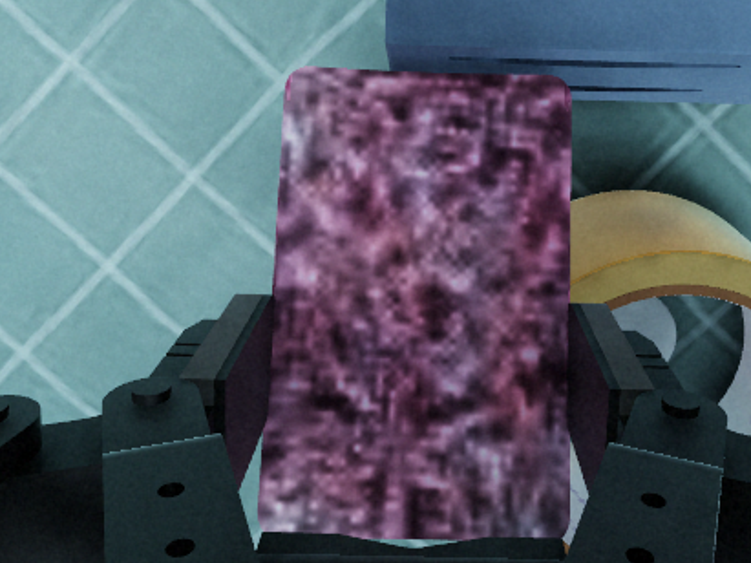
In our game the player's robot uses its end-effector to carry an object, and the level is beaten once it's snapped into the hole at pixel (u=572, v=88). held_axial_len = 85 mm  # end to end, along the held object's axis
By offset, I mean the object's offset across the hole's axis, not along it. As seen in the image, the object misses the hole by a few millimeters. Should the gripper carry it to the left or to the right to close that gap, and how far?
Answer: To the right, 29.7 mm

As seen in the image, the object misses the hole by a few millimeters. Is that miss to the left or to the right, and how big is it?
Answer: To the left, 29.7 mm

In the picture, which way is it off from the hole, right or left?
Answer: left

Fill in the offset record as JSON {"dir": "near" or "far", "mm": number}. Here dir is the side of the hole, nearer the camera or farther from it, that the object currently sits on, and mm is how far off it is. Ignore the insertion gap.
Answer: {"dir": "near", "mm": 22.8}

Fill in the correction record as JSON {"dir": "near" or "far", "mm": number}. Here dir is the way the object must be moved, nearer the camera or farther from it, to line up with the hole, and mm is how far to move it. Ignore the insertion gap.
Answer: {"dir": "far", "mm": 22.8}

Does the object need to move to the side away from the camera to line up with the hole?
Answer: Yes
